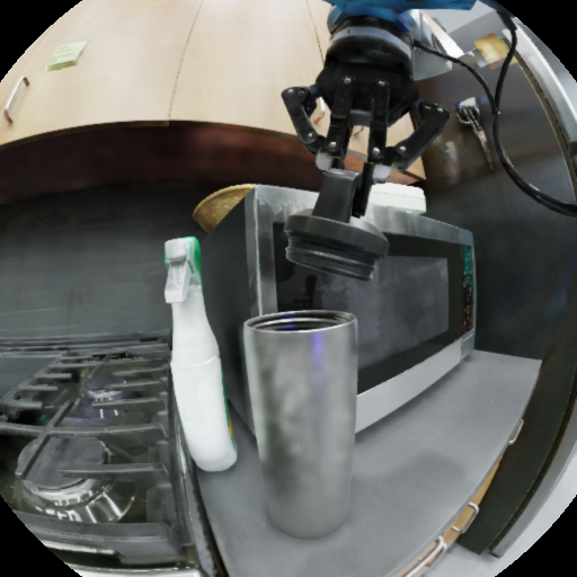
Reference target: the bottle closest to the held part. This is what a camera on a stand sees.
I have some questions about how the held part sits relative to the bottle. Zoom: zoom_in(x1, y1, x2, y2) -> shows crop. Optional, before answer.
zoom_in(200, 130, 450, 380)
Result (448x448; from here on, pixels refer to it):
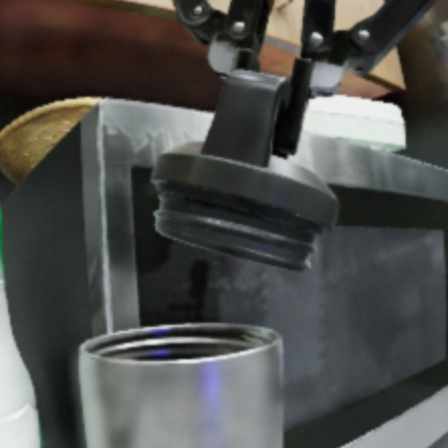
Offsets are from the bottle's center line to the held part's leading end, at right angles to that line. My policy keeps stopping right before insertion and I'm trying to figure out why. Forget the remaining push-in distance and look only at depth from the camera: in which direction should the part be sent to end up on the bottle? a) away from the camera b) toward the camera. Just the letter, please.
b
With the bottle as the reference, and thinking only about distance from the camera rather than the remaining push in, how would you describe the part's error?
Further from the camera than the target
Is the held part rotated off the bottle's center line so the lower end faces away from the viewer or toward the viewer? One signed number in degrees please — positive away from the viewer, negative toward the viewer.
4.7
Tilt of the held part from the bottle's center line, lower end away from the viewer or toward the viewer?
away
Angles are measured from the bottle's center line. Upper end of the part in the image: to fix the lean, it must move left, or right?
left
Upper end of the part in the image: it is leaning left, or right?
right
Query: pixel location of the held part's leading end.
(229, 252)
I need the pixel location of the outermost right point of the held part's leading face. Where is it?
(302, 273)
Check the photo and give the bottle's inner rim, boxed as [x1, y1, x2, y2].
[84, 325, 276, 361]
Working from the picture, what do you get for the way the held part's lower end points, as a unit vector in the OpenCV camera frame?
[-0.25, 0.96, 0.15]
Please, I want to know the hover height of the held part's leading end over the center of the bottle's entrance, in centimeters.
3.1
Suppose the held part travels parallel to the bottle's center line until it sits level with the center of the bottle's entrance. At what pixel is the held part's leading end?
(233, 329)
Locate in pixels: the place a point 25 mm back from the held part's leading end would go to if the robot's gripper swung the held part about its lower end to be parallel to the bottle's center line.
(225, 190)
